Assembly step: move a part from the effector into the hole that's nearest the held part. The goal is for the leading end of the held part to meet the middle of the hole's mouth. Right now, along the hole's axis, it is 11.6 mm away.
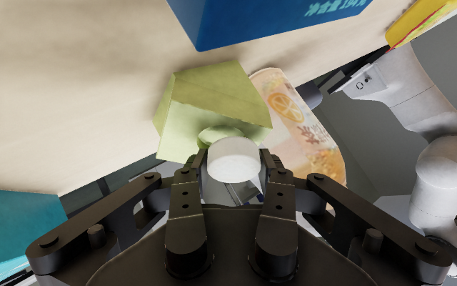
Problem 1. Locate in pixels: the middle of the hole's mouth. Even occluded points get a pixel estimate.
[221, 142]
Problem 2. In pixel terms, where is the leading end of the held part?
[233, 152]
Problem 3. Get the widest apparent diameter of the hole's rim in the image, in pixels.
50
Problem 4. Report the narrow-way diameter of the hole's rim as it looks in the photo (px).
31
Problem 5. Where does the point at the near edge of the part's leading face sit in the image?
[233, 135]
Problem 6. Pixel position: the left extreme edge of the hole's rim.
[196, 143]
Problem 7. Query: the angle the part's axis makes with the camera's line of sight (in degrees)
54
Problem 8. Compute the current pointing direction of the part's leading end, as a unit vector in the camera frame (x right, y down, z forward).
[-0.03, -0.78, 0.62]
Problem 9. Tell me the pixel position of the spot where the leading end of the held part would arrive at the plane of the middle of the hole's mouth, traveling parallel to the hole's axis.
[232, 140]
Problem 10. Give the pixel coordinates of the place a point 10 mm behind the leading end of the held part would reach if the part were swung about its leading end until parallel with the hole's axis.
[233, 163]
